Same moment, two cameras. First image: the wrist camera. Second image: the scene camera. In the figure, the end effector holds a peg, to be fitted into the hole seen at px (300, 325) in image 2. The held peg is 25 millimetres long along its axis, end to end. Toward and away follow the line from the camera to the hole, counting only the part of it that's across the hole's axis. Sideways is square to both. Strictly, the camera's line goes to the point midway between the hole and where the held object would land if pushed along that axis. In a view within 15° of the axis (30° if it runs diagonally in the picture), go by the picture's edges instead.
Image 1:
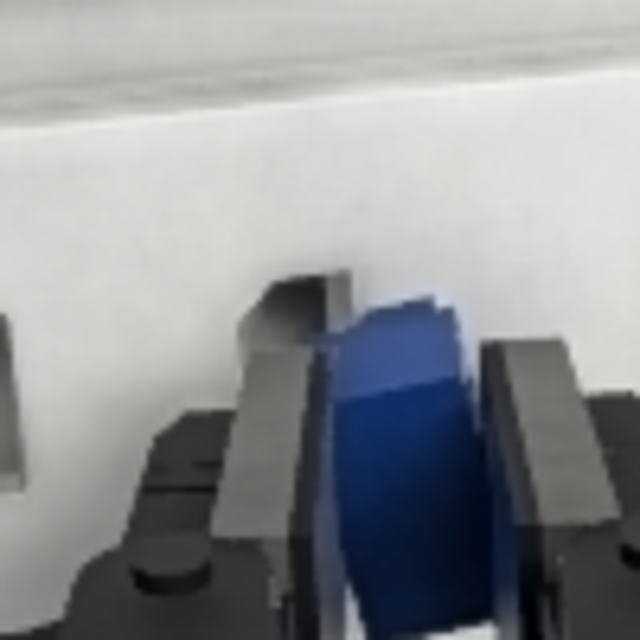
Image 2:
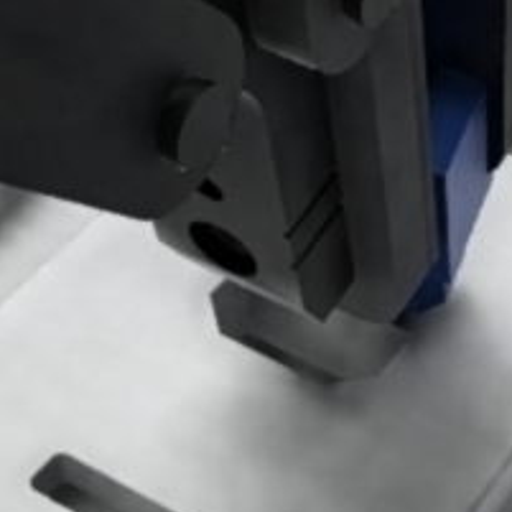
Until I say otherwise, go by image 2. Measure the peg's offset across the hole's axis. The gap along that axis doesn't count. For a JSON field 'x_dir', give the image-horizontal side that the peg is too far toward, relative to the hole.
right
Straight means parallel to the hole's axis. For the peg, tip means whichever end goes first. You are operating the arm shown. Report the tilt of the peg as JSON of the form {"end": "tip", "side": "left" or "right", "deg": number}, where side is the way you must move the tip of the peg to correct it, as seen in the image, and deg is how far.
{"end": "tip", "side": "left", "deg": 7}
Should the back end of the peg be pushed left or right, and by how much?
Right, 7°
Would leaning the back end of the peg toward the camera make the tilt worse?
Yes
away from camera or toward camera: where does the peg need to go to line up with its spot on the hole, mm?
toward camera, 7.4 mm
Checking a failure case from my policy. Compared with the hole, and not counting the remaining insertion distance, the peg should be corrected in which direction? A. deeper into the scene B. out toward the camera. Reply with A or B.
B
